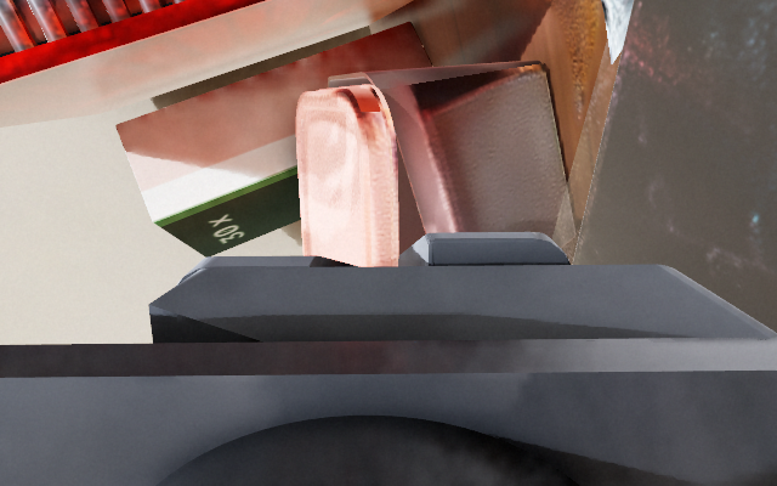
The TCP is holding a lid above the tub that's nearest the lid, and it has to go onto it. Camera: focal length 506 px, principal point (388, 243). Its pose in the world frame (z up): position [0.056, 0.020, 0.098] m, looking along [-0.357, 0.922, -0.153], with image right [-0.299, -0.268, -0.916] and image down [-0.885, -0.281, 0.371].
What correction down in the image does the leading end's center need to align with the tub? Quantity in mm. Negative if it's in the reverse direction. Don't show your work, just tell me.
-7.5

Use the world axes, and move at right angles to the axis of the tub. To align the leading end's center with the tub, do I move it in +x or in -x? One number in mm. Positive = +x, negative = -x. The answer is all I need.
5.3

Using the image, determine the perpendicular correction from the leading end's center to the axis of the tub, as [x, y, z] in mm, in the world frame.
[5.3, 8.3, 0.0]

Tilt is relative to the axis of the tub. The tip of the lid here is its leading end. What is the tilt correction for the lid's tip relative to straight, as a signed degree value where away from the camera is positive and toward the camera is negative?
-10°

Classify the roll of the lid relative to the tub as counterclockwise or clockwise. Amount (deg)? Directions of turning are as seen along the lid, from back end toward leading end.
1° counterclockwise

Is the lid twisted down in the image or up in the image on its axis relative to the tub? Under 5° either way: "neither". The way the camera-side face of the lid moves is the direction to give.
neither

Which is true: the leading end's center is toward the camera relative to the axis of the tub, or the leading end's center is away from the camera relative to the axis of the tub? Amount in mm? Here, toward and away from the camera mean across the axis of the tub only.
Unclear from this view: somewhere between 15.0 mm toward and 3.0 mm toward. I'd look again from closer, or from another side.

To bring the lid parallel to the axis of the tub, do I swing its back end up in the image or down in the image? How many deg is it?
16° down

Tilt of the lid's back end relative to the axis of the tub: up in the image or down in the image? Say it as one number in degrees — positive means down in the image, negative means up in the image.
-16

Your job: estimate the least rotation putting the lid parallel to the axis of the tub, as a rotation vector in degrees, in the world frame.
[-4, -18, 0]

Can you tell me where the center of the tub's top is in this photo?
(383, 196)

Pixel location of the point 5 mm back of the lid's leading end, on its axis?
(335, 231)

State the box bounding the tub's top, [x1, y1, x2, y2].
[322, 68, 464, 355]

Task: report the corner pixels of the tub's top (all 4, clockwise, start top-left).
(322, 76), (376, 68), (464, 355), (386, 262)

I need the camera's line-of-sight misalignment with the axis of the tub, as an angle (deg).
80

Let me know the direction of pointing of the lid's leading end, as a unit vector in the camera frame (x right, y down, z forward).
[0.94, -0.10, 0.32]

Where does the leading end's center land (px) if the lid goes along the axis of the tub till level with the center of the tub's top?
(392, 212)

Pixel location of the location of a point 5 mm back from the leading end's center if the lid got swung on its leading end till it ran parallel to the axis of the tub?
(336, 235)
